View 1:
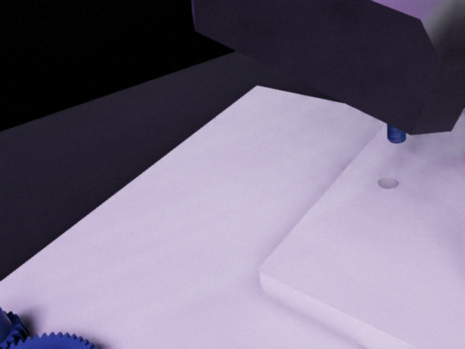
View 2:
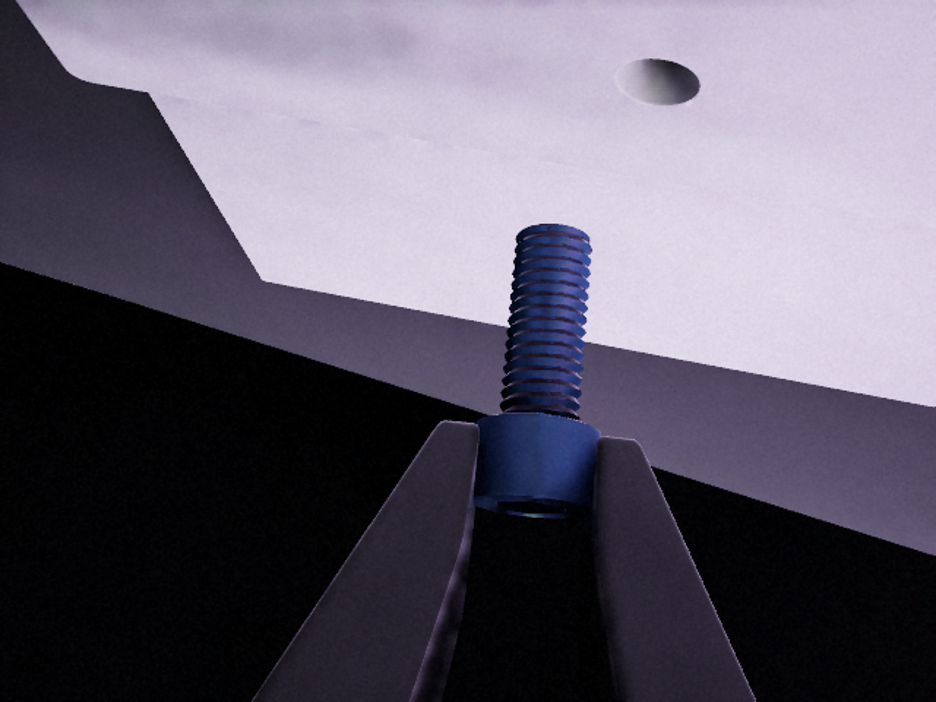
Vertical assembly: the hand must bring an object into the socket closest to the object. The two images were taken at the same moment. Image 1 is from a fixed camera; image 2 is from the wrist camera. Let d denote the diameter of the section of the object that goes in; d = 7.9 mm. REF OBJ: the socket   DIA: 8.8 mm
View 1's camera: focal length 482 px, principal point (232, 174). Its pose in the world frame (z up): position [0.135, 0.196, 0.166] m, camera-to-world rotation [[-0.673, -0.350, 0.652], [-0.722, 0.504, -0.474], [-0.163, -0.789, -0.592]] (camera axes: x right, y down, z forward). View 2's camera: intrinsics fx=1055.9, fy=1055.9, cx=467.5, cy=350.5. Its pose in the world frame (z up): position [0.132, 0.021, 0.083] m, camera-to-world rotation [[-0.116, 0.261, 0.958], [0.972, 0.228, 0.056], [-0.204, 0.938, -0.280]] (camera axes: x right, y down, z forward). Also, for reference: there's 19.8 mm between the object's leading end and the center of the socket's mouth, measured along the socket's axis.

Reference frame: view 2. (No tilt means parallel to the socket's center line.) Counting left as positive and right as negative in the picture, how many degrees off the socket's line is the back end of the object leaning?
-6°
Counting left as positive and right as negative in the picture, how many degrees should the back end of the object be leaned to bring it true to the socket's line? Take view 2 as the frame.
6°
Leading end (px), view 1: (396, 138)
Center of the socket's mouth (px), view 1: (388, 182)
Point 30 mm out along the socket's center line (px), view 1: (390, 127)
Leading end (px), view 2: (554, 239)
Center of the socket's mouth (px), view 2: (657, 83)
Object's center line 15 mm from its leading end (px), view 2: (542, 379)
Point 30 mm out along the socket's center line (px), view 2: (611, 345)
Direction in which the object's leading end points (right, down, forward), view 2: [0.10, -0.95, 0.29]
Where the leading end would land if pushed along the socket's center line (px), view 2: (587, 72)
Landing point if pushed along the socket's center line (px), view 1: (394, 173)
